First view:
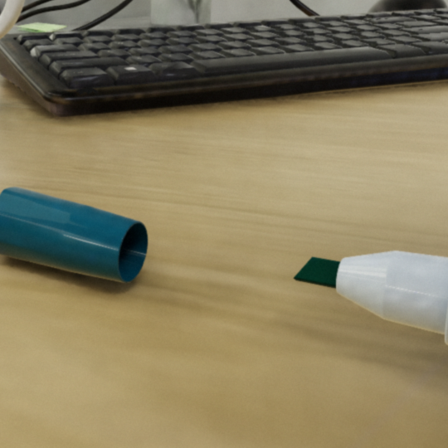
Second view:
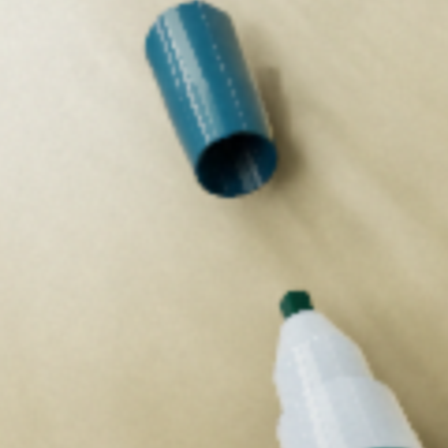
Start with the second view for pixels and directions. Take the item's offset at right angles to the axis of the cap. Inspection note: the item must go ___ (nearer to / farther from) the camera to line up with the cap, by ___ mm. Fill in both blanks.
Farther from, 4.1 mm
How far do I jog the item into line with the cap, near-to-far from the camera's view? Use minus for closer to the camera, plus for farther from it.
+4.1 mm
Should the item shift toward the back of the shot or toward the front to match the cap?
Toward the back
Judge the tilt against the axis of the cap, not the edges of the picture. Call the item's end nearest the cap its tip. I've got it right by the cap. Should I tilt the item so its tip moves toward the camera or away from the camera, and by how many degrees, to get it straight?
Tip toward the camera, 3°
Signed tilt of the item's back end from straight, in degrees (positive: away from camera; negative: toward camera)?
-3°
